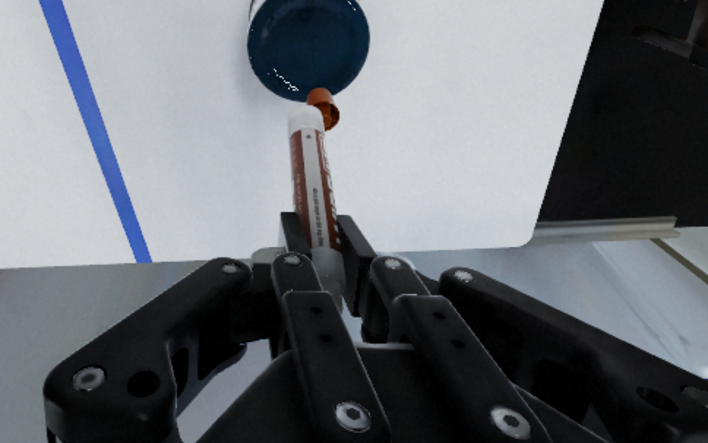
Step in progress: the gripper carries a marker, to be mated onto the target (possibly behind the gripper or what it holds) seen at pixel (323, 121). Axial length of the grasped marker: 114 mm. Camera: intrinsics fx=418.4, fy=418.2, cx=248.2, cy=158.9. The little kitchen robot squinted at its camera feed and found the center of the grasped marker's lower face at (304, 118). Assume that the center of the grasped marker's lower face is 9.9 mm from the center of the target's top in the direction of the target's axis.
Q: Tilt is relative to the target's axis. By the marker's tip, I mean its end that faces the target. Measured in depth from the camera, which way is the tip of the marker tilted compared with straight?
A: Toward the camera
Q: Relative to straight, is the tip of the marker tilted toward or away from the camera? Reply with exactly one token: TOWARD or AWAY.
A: TOWARD
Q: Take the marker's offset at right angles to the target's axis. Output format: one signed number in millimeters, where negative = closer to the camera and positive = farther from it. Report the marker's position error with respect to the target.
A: -8
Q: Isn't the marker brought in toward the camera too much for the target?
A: Yes
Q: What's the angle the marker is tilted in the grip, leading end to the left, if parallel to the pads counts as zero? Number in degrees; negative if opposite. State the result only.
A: -1
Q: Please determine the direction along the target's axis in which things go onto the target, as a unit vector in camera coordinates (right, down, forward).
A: [0.07, -0.54, 0.84]
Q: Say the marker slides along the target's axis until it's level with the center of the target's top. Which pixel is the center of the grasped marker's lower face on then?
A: (303, 110)
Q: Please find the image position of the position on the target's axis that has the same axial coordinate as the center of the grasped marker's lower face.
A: (324, 130)
